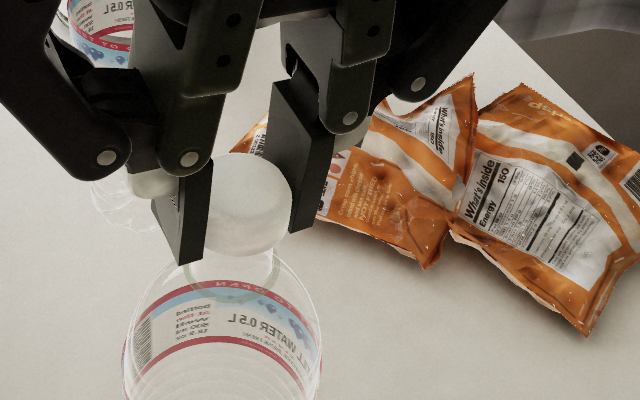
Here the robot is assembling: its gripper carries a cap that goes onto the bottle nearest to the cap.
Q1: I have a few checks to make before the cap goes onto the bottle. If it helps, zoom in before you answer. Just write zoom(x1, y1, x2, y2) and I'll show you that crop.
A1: zoom(170, 140, 310, 280)
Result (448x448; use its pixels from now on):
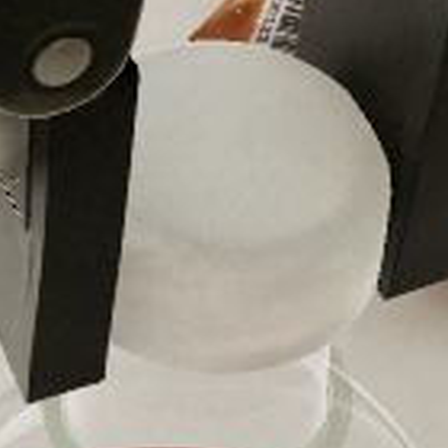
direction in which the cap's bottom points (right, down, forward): [-0.15, 0.66, 0.74]
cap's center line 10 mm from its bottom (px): (223,165)
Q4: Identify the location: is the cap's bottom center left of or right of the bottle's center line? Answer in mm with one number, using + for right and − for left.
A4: 0.4
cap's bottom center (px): (213,244)
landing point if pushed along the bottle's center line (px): (209,304)
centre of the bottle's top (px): (203,317)
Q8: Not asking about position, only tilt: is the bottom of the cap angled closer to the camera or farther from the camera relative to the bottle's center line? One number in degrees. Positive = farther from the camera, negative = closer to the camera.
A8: 3
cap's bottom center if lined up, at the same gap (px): (207,257)
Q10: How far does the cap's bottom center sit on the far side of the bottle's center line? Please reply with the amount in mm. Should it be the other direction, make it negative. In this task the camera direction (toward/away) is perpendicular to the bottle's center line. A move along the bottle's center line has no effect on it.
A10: 1.6
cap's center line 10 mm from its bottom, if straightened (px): (219,160)
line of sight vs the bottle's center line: 41°
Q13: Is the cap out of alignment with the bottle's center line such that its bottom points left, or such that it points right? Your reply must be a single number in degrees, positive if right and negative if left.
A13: -2
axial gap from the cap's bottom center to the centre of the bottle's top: 7.7 mm
